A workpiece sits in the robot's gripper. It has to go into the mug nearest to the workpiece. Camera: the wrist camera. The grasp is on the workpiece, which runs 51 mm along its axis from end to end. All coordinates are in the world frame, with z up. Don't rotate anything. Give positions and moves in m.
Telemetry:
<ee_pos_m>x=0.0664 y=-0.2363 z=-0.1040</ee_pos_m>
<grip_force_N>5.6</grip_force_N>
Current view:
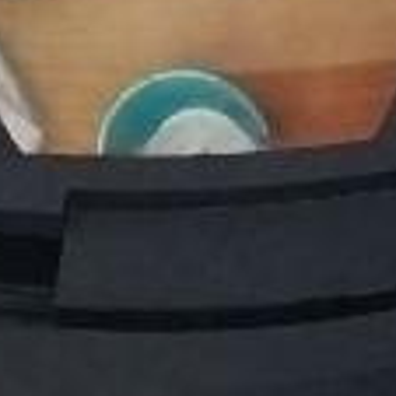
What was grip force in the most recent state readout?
5.6 N
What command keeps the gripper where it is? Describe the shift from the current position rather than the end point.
x=0.0000 y=0.0000 z=0.0000
